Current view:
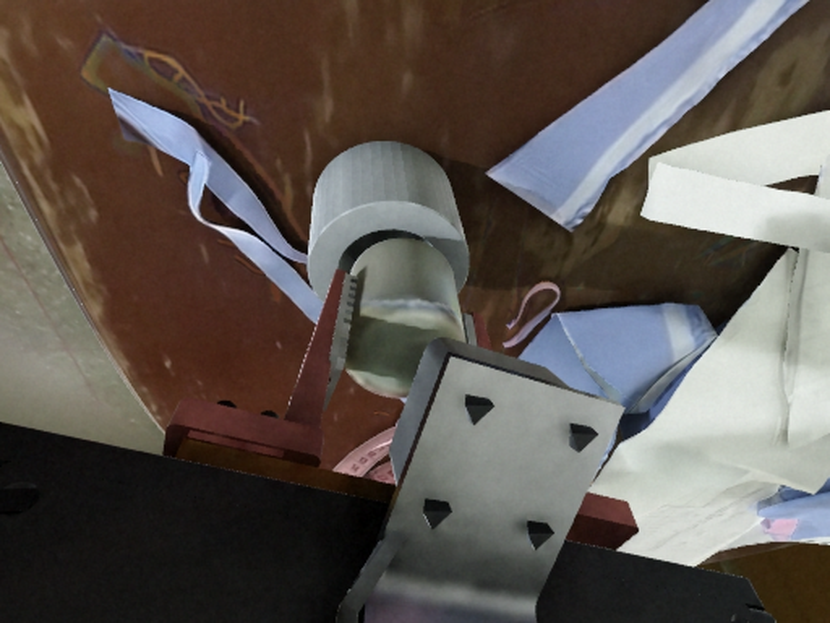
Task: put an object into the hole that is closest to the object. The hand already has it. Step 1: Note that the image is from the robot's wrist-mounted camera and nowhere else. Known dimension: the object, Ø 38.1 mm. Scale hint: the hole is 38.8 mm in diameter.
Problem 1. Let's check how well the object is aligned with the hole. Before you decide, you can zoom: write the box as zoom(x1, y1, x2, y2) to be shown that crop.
zoom(270, 180, 500, 410)
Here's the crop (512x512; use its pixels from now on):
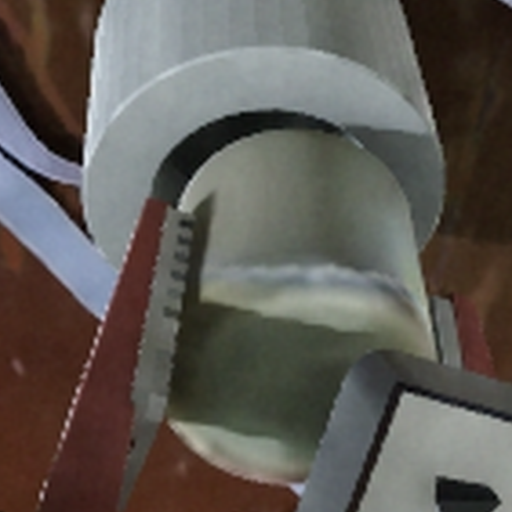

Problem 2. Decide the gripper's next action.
Swing the object's tail end 3° right and 11° away from the camera, pivoting on its leading end. Move the object 4.1 mm left. Then push it straight in.
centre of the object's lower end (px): (294, 229)
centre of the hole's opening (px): (266, 204)
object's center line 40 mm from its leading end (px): (296, 383)
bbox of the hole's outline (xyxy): [150, 109, 381, 285]
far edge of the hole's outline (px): (276, 285)
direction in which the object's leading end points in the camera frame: [-0.03, -0.56, 0.83]
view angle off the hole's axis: 40°
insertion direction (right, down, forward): [-0.09, -0.70, 0.70]
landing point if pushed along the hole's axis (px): (291, 203)
